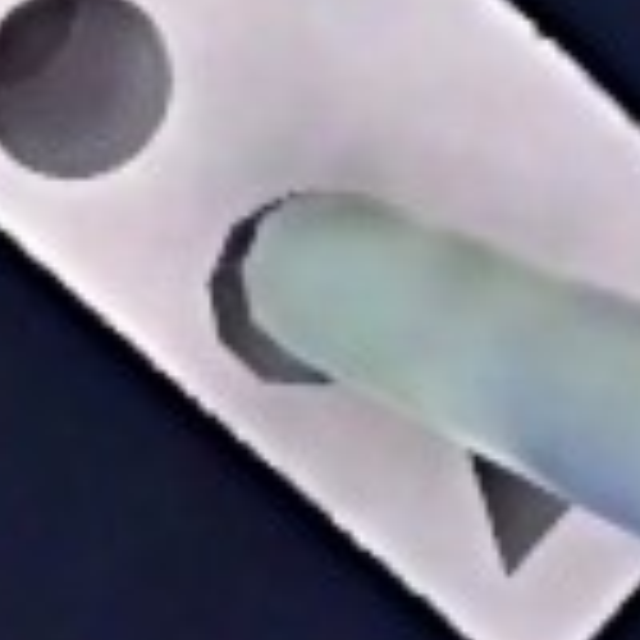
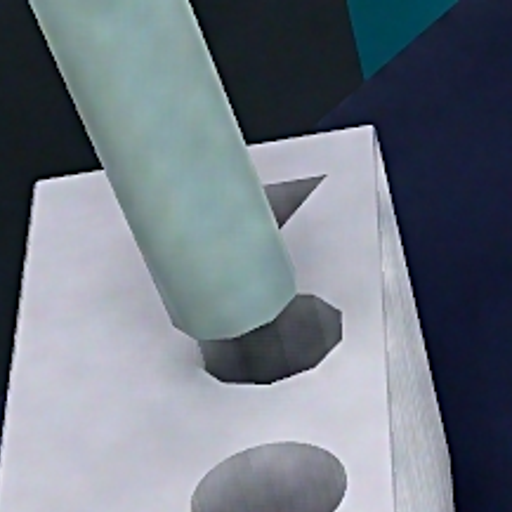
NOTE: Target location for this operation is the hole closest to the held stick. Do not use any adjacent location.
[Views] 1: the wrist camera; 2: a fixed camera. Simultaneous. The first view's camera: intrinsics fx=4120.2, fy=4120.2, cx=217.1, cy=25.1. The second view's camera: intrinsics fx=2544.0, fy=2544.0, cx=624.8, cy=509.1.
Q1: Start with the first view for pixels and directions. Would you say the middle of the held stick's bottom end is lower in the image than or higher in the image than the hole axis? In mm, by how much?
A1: higher, 2.7 mm

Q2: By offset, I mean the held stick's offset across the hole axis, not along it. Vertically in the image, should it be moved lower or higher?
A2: Lower

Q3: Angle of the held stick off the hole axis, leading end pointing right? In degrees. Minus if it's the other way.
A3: -4

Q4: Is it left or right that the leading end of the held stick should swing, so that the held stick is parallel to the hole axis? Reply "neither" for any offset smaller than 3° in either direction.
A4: right

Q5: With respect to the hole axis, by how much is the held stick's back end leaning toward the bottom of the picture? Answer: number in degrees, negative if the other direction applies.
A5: -4
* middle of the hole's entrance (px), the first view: (306, 289)
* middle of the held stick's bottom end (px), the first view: (325, 273)
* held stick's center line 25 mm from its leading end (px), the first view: (439, 324)
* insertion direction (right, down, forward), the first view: [-0.21, -0.16, 0.96]
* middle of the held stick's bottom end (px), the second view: (235, 298)
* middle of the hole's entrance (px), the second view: (268, 337)
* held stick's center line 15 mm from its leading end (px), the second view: (182, 172)
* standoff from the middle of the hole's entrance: 6.7 mm
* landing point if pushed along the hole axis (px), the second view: (250, 352)
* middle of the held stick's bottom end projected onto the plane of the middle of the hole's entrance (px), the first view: (304, 254)
